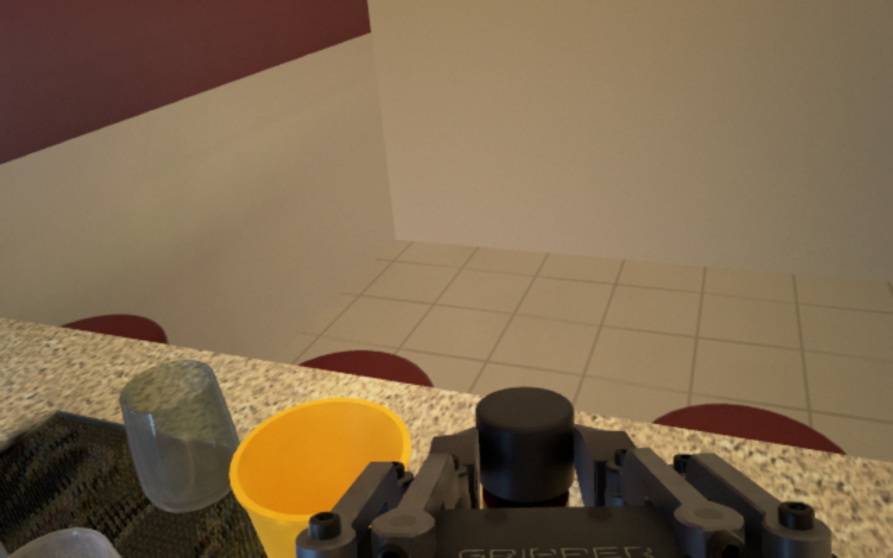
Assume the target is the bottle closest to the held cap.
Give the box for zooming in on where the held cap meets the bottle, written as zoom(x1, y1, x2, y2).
zoom(420, 348, 630, 558)
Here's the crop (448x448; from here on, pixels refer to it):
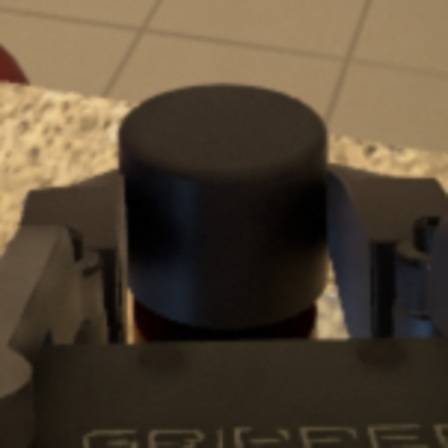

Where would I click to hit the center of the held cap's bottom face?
(225,269)

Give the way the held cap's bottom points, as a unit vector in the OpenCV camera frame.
[0.05, 0.96, 0.27]

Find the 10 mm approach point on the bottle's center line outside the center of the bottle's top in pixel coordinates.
(222,248)

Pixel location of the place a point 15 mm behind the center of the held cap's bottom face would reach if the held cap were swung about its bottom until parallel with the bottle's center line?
(223,191)

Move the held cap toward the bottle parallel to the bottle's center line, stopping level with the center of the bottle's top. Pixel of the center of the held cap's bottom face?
(225,290)

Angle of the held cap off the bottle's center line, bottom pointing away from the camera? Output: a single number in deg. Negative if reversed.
-11.1

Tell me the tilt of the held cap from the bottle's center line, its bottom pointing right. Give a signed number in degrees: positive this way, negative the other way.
0.0

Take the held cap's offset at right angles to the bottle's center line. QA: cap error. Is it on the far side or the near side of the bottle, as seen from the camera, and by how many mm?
Far side, 2.0 mm

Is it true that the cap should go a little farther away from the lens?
No

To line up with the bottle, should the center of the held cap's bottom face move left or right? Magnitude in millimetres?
0.4 mm left

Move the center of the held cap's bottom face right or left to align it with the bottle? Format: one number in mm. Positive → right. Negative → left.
-0.4
